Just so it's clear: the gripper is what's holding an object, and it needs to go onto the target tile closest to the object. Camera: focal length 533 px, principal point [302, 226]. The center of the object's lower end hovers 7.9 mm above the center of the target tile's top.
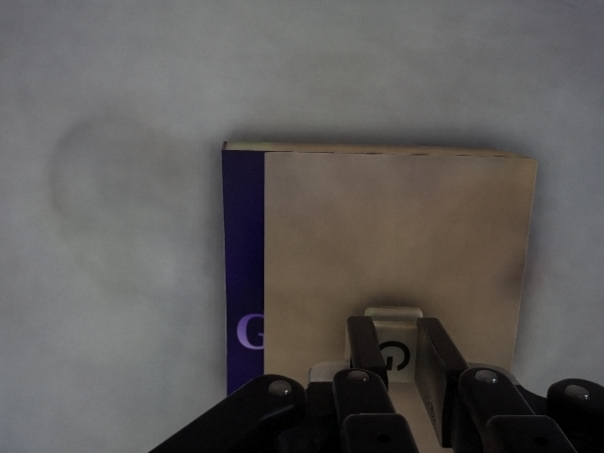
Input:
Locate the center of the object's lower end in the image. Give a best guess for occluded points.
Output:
[387, 348]
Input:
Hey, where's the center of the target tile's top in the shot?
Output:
[392, 340]
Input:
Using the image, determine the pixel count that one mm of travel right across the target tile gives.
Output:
3.0
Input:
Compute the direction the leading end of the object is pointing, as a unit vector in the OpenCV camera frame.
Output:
[0.00, -0.26, 0.97]
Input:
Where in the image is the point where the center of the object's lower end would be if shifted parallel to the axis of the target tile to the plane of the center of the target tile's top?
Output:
[385, 337]
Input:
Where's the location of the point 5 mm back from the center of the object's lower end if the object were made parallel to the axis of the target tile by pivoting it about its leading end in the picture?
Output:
[389, 355]
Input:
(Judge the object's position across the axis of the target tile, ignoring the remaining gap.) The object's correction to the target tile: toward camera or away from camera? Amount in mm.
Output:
Away from camera, 1.6 mm.
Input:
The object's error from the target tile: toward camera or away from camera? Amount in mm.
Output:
Toward camera, 1.6 mm.
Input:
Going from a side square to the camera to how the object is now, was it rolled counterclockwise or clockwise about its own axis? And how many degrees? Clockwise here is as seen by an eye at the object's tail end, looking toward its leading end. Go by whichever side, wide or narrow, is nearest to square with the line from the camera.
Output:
Clockwise, 20 degrees
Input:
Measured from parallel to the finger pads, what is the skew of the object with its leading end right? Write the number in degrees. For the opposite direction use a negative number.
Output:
0
